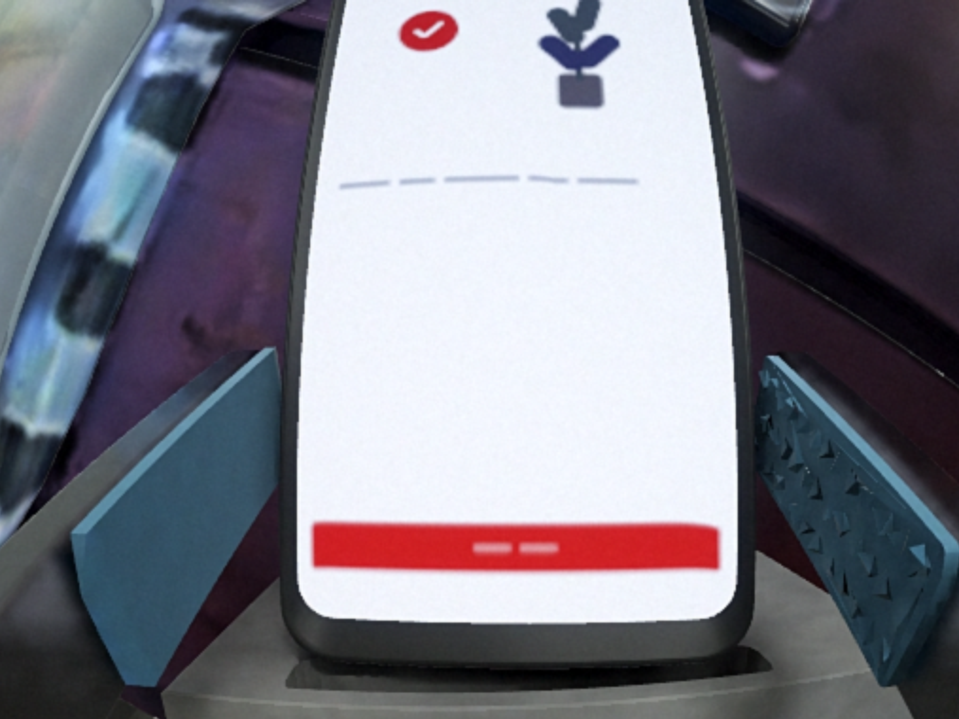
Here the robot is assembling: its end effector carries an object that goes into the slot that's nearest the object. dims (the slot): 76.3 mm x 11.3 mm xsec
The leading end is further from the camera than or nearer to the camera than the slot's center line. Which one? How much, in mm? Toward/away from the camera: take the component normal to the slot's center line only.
further, 2 mm

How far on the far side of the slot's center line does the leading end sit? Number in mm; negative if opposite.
2

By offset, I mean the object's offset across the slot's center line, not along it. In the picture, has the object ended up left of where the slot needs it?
Yes

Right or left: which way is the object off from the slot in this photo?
It's off to the left.

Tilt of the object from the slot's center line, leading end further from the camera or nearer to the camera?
nearer

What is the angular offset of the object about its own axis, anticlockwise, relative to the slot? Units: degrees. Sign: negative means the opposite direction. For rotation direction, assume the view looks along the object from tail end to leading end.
-4
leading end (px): (516, 664)
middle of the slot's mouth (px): (533, 674)
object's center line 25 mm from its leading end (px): (516, 504)
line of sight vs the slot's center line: 64°
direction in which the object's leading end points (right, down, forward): [0.00, 1.00, -0.06]
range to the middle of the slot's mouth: 9.8 cm

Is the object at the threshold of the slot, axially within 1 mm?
yes
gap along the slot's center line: 1 mm
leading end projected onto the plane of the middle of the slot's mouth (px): (516, 669)
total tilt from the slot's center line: 10°
